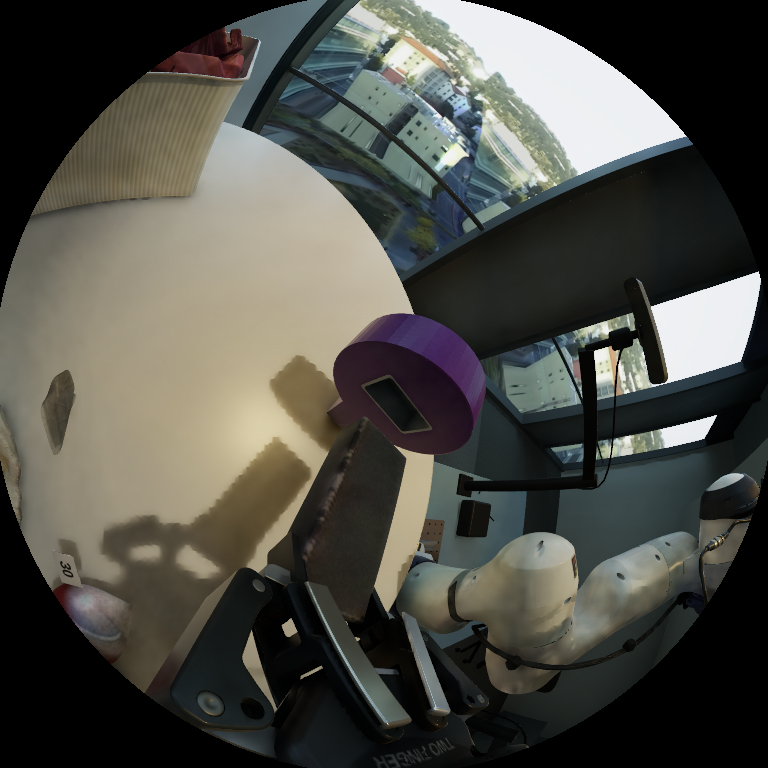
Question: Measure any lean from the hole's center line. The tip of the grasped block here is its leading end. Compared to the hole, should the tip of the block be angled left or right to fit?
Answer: Right.

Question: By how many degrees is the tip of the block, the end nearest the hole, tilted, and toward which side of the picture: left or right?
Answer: 9° to the left

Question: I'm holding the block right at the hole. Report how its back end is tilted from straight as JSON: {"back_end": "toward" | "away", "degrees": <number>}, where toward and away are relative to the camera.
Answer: {"back_end": "toward", "degrees": 18}

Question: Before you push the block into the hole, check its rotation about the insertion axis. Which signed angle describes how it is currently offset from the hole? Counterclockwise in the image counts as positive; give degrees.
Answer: +3°

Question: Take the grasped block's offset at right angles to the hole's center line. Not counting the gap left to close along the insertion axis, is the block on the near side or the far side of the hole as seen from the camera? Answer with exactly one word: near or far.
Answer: far

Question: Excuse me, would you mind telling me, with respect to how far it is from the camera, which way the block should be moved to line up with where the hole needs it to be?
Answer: Nearer the camera
